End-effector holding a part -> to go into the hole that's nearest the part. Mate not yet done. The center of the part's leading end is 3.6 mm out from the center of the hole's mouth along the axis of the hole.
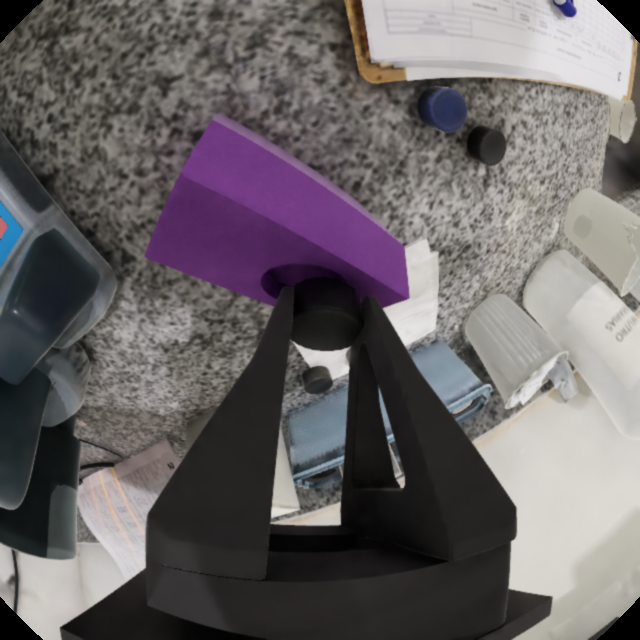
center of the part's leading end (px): [323, 301]
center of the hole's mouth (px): [305, 287]
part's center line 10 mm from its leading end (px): [323, 325]
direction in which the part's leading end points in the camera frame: [0.01, -0.81, 0.58]
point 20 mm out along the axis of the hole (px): [300, 342]
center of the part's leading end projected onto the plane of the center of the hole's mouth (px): [324, 292]
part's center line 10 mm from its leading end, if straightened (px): [322, 328]
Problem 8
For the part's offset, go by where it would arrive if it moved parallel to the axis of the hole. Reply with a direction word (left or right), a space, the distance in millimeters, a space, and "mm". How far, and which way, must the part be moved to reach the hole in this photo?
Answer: left 6.8 mm
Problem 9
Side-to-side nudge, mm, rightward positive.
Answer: -6.8 mm
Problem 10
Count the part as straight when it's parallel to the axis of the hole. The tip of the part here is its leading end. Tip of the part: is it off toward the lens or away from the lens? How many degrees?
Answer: Away from the lens, 13°
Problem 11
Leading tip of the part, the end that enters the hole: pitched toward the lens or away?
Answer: Away
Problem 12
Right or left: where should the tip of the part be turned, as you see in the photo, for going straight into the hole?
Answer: right
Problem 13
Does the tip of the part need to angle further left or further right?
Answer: Further right
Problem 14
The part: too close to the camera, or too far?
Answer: Too far
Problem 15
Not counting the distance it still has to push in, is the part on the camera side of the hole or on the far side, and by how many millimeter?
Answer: On the far side, 2.5 mm.
